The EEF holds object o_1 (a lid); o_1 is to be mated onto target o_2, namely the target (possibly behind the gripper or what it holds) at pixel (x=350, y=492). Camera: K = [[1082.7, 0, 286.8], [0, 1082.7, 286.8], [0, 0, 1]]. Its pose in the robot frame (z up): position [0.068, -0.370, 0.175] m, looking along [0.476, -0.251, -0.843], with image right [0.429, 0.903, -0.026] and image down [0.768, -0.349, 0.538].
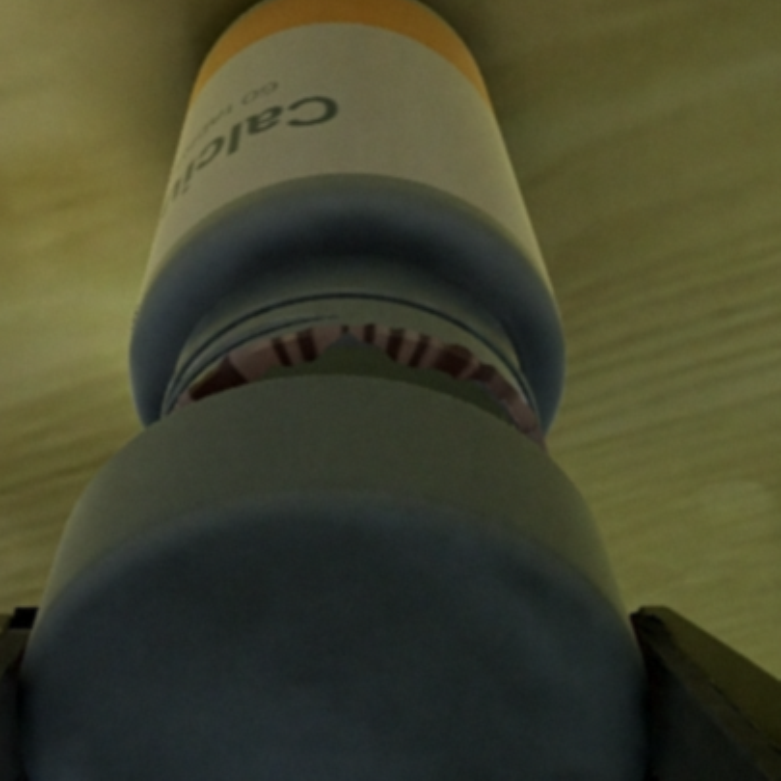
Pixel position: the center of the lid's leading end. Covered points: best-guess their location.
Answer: (330, 611)
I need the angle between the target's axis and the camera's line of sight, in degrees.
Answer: 43
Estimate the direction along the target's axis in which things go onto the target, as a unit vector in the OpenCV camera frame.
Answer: [0.03, -0.54, 0.84]
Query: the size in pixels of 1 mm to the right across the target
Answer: 9.9
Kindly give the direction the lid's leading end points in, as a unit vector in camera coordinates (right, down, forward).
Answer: [0.03, -0.44, 0.90]
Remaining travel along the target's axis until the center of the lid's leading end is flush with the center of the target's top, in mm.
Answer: 13.8 mm
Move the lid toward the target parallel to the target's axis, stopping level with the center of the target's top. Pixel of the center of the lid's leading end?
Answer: (329, 504)
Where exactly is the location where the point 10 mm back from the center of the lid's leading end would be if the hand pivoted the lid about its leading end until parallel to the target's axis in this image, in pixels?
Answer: (331, 705)
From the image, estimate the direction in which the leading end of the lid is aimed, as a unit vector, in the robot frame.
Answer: [0.11, -0.04, -0.99]
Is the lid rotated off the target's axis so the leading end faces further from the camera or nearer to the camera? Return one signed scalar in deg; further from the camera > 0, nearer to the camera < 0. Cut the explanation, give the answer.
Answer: 7
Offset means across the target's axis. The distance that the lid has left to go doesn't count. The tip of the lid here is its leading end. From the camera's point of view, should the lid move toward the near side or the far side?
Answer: Toward the near side.
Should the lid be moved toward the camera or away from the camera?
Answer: toward the camera
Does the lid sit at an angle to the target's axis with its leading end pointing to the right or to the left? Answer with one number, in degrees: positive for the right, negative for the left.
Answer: 0
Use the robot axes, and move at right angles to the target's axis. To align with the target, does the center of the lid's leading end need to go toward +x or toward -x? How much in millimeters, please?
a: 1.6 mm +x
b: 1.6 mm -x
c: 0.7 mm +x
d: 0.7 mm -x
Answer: d
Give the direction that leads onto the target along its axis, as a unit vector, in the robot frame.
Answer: [0.00, 0.00, -1.00]
